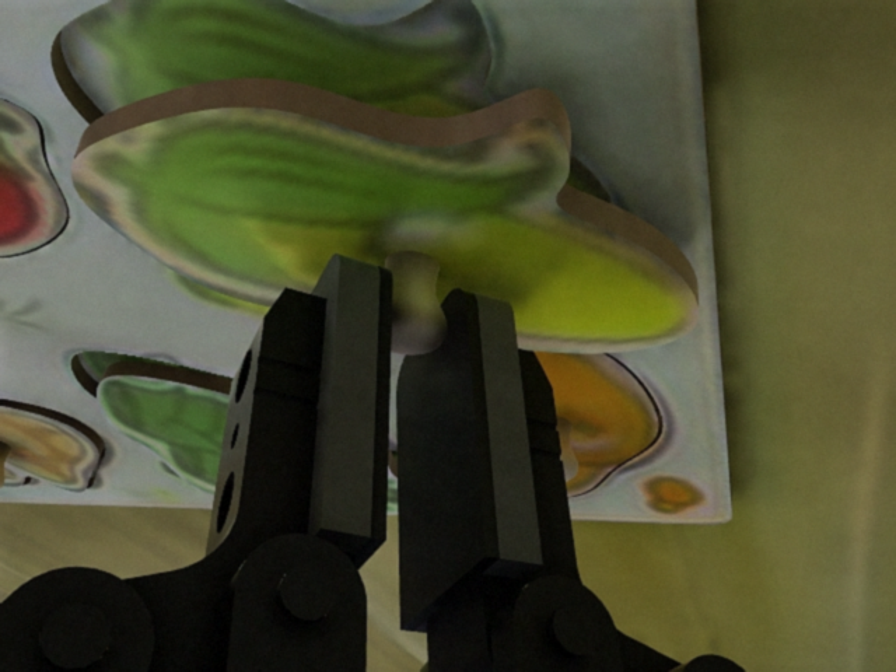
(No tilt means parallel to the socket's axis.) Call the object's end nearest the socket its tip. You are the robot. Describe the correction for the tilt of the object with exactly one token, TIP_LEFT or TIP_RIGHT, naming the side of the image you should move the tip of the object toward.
TIP_RIGHT
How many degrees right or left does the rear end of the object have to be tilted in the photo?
5° left.
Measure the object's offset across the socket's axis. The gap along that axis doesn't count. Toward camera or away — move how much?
4.7 mm away from the camera.
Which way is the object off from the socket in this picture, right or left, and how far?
Right, 10.1 mm
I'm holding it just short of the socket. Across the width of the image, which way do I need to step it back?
To the left.
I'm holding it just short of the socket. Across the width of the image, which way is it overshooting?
To the right.
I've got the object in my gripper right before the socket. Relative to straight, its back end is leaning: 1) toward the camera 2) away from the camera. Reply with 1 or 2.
2
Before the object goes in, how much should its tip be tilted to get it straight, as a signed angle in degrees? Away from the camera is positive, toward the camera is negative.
+6°
